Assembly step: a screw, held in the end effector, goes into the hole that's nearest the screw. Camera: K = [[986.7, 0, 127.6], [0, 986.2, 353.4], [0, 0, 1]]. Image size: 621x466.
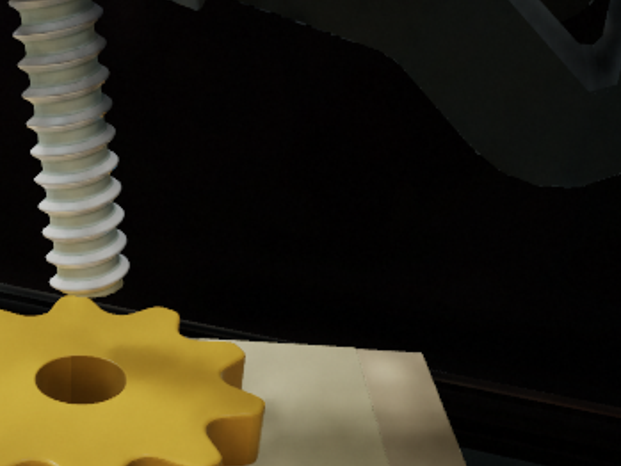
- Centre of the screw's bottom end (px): (86, 286)
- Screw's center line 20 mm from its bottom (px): (70, 157)
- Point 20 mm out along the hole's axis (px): (82, 256)
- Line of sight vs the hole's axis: 58°

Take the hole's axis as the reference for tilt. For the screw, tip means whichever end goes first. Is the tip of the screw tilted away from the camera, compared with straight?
No

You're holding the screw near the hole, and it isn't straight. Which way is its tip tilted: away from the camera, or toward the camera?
toward
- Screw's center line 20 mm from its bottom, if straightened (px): (89, 158)
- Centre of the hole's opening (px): (81, 378)
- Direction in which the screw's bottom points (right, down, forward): [0.10, 0.88, 0.47]
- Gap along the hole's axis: 11.0 mm

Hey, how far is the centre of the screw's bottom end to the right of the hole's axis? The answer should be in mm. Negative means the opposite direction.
0.6
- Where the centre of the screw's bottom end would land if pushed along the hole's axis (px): (85, 349)

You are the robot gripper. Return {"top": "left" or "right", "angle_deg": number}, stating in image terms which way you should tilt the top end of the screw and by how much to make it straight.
{"top": "right", "angle_deg": 8}

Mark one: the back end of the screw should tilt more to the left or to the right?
right

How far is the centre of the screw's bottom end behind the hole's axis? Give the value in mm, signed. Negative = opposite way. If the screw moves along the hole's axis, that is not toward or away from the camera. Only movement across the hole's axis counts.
8.5

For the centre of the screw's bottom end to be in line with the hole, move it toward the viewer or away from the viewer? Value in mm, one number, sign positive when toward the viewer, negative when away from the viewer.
8.5
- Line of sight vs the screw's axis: 66°
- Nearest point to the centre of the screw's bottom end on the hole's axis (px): (82, 313)
